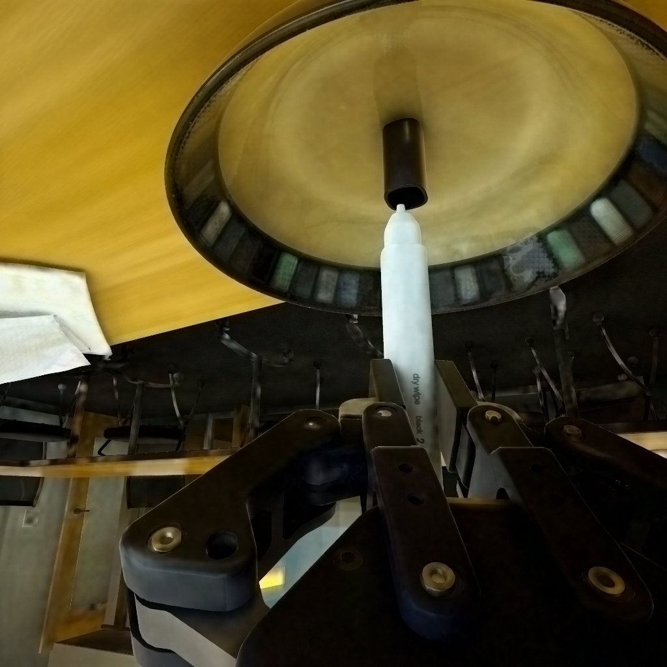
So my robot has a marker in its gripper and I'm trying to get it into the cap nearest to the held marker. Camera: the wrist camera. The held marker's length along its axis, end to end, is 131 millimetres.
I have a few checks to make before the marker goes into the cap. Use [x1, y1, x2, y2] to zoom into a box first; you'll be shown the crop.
[340, 170, 470, 300]
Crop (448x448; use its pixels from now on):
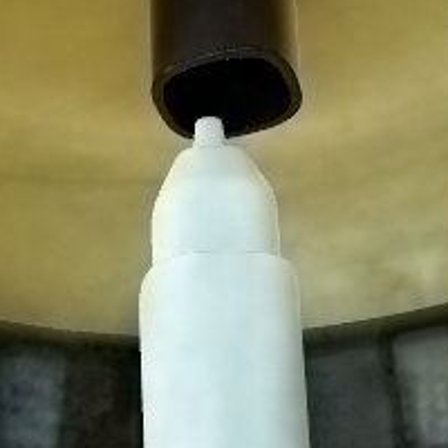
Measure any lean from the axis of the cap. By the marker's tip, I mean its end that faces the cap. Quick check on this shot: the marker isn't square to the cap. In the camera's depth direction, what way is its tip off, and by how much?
Away from the camera, 4°
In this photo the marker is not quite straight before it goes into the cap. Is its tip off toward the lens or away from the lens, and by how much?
Away from the lens, 4°
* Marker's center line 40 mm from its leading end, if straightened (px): (224, 418)
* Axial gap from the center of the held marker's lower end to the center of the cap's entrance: 4.6 mm
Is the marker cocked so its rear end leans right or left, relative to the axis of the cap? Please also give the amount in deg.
0°
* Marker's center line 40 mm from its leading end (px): (223, 406)
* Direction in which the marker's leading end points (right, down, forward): [0.01, -0.92, 0.40]
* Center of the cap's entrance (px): (226, 96)
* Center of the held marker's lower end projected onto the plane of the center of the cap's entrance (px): (206, 89)
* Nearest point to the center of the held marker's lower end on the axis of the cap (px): (228, 128)
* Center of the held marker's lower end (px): (208, 121)
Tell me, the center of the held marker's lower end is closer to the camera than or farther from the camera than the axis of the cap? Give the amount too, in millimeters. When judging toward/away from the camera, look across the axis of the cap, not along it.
Closer, 2.0 mm
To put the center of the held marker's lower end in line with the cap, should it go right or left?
Right
